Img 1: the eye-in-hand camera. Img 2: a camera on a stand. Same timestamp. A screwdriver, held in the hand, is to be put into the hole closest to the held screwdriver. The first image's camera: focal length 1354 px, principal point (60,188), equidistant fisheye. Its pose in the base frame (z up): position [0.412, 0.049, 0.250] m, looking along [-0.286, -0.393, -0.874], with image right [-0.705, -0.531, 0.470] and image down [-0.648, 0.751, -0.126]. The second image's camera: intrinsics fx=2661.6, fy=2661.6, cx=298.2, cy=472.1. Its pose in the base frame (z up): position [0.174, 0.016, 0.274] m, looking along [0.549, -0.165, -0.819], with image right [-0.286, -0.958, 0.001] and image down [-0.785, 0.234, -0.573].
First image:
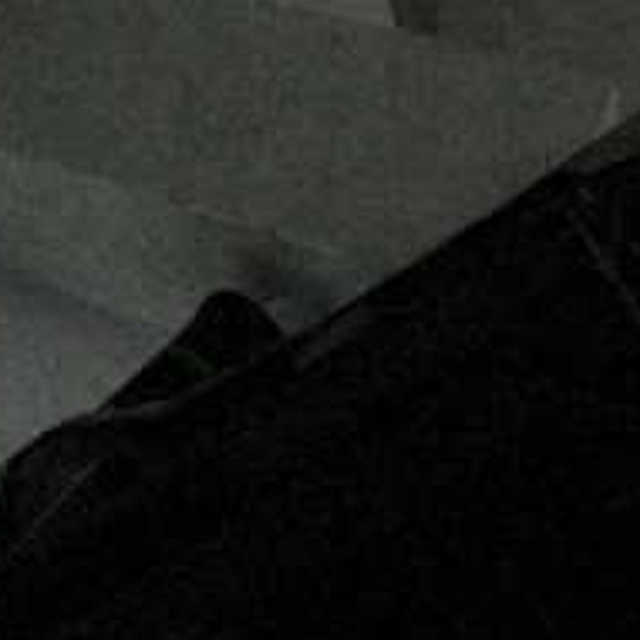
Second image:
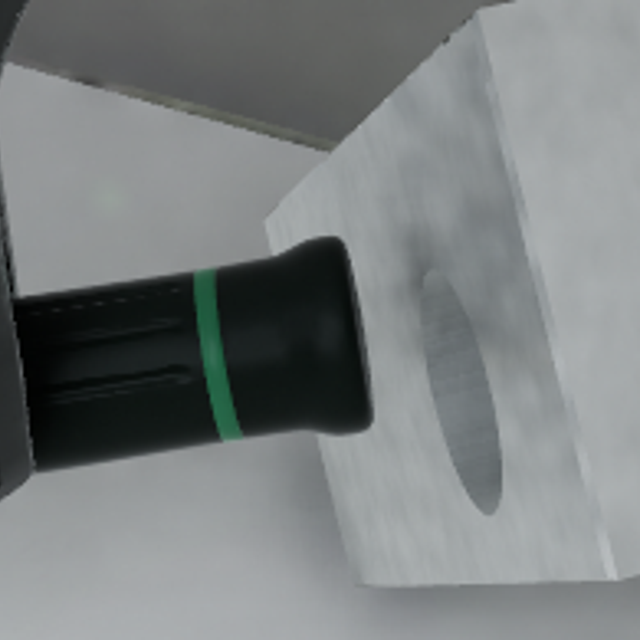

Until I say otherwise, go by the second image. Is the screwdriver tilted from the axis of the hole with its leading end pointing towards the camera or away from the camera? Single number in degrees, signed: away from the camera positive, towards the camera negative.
-13
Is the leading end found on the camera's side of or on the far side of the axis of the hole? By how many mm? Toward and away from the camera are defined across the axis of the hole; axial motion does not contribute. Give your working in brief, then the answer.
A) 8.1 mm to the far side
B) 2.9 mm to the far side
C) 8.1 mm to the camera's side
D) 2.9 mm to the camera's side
The second image: leading end at (363,331), hole at (460,393)
The first image: leading end at (259,328), hole at (328,341)
Let g be the gap along the axis, d the offset away from the second image's camera, and s the offset downward in the second image
s ≈ -7.5 mm
In the second image it looks 7.3 mm out along the axis: 0.97 g + 0.23 d = 7.3
In the first image it looks -10.4 mm across the axis (right is positive): -0.93 d + 0.38 s = -10.4
Solving: g = 5.6 mm, d = 8.1 mm
=> A
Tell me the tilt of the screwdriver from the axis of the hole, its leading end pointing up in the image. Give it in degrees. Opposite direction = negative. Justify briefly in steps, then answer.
Leading end at (363,331)
30 mm back along its center line: (44,382)
If it were straight, that would be at (46,406)
The difference has a component of 25.2 px up in the image
At about 10.94 px/mm, that's 25.2 / 10.94 = 2.3 mm
Its back end leans asin(2.3 / 30) = 4° that way, so its leading end points down in the image
=> -4
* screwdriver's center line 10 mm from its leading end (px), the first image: (214,371)
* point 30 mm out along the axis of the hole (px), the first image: (236,499)
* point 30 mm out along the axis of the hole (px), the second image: (135,471)
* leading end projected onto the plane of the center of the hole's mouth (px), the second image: (421,318)
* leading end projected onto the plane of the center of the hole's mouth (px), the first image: (275,300)
